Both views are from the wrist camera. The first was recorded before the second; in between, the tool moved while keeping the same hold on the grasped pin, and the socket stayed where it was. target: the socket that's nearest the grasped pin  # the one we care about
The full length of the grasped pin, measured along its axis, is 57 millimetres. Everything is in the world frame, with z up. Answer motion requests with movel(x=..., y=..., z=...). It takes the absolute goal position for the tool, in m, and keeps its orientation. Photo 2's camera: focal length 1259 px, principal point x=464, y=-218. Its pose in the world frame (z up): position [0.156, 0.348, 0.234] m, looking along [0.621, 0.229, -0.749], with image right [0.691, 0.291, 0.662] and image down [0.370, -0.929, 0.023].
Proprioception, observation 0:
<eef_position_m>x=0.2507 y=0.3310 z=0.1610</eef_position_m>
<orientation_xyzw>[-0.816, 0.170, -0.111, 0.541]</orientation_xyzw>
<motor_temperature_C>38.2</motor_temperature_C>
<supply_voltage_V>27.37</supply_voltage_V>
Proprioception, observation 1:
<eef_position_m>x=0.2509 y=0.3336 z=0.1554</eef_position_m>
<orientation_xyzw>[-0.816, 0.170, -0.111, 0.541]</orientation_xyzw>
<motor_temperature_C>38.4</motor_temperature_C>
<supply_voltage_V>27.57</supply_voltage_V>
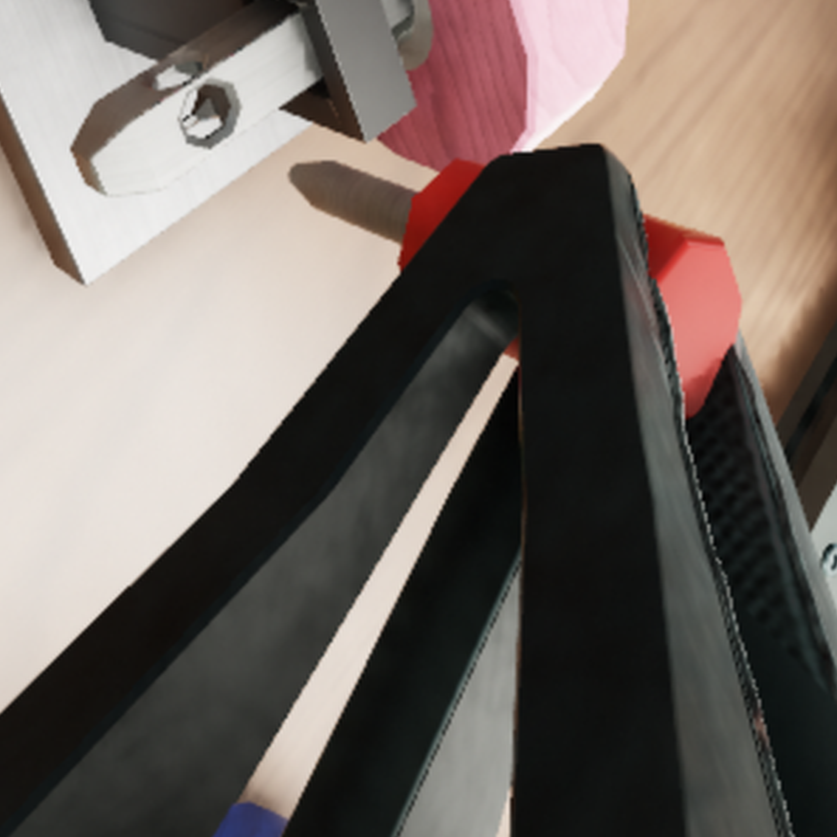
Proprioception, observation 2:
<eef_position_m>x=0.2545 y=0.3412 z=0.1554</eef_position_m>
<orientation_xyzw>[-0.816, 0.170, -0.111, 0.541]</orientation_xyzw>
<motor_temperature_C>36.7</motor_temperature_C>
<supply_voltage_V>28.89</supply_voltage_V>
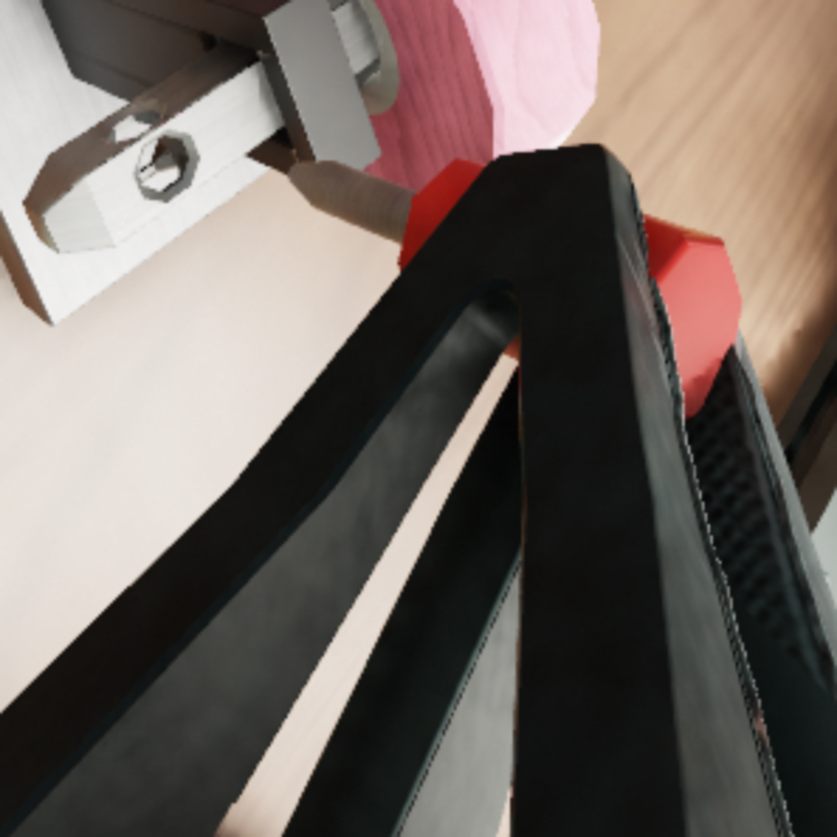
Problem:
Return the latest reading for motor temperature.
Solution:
36.7 C
